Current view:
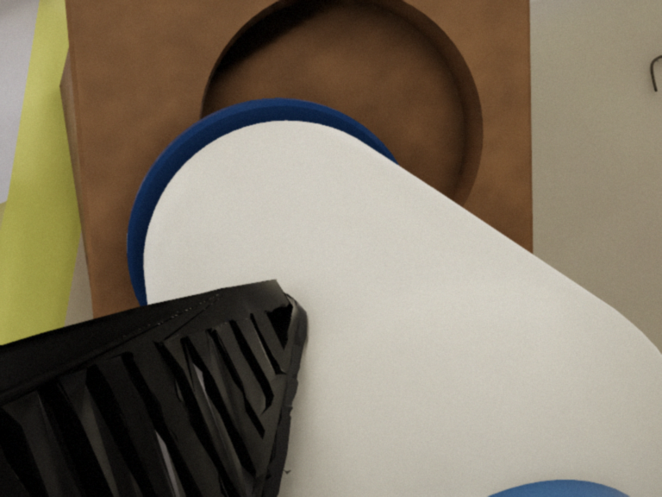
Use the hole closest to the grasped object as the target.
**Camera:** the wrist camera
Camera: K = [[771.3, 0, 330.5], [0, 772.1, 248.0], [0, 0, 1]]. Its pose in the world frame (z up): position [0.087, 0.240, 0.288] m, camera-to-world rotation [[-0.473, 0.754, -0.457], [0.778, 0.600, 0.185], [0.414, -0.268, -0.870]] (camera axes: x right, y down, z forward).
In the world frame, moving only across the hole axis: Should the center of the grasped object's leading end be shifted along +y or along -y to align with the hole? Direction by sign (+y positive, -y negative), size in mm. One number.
-1.0
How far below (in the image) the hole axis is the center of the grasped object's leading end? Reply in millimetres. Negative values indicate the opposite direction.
21.7
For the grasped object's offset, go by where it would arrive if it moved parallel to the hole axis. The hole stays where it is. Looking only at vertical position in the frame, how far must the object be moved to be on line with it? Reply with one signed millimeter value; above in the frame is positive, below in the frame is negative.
+21.7 mm
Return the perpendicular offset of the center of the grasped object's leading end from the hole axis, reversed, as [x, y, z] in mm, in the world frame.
[-23.6, -1.0, 12.7]
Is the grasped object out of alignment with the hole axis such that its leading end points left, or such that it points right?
Left
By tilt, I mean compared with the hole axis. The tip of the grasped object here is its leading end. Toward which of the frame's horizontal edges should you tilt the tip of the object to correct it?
Toward the bottom edge
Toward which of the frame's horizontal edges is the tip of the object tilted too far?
Toward the top edge
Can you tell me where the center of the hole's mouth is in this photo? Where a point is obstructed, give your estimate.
x=344, y=135
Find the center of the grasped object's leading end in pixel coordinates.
x=275, y=243
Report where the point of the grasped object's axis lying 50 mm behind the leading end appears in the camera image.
x=344, y=355
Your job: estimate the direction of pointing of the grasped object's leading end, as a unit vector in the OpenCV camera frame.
[-0.26, -0.32, 0.91]
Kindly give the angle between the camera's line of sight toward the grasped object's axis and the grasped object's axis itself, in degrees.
21.7 degrees
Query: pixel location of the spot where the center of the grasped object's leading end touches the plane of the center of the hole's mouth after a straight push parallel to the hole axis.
x=272, y=236
